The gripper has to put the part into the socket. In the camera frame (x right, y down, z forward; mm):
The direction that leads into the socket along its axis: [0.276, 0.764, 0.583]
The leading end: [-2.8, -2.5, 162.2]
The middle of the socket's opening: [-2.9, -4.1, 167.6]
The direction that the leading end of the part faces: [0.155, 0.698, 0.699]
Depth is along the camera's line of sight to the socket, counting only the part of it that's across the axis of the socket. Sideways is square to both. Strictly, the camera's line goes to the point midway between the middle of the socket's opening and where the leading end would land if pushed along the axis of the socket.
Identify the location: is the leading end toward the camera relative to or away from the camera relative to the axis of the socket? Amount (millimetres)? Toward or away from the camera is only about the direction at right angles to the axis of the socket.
toward, 5 mm
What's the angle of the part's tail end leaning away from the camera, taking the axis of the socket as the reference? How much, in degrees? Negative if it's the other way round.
-9
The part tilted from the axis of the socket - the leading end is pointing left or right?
left
